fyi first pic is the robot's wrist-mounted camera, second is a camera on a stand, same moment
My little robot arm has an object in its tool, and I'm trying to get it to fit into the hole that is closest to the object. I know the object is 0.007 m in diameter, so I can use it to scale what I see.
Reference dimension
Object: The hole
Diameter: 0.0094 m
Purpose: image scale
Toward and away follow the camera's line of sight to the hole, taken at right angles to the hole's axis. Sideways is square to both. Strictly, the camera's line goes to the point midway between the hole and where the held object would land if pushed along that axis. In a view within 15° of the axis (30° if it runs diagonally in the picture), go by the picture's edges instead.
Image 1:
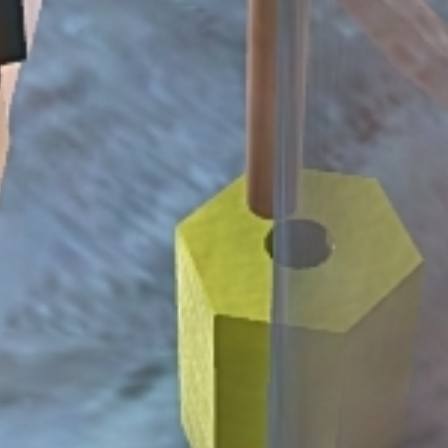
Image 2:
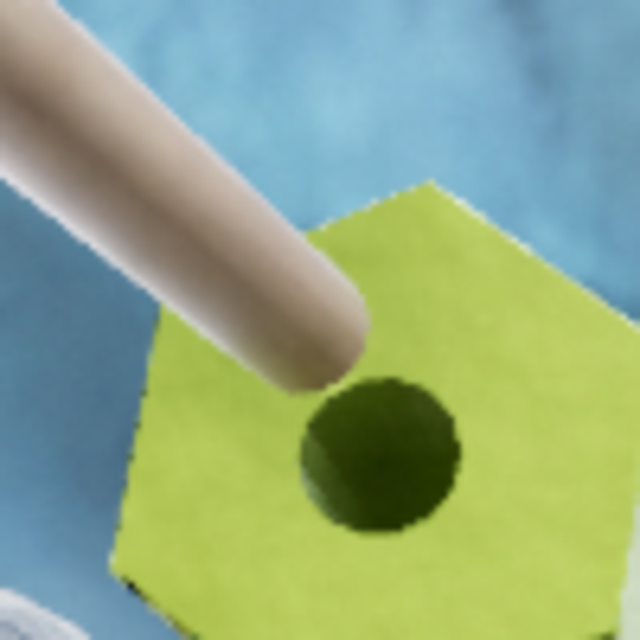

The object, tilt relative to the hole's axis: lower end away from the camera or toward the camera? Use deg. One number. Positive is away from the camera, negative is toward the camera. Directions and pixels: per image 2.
-5
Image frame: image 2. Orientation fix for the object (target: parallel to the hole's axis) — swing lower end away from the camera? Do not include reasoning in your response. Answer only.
Yes
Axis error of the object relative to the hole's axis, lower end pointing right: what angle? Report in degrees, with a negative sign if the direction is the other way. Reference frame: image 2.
+9
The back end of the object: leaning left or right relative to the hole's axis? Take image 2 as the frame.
Left
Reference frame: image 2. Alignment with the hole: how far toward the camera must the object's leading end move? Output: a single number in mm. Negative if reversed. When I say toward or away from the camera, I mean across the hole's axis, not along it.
+4.2
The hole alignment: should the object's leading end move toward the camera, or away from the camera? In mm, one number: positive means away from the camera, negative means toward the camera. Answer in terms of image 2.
-4.2
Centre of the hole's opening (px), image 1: (299, 243)
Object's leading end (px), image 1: (272, 200)
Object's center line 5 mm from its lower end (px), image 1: (273, 179)
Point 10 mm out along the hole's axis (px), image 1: (301, 193)
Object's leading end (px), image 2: (311, 335)
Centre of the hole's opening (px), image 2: (379, 456)
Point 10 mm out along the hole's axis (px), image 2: (348, 403)
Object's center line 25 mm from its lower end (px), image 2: (110, 161)
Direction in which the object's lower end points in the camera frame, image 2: [0.40, 0.20, 0.89]
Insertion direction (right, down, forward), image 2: [0.23, 0.21, 0.95]
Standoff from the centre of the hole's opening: 10.4 mm
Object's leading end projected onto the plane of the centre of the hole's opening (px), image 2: (346, 394)
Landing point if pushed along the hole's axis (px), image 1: (271, 253)
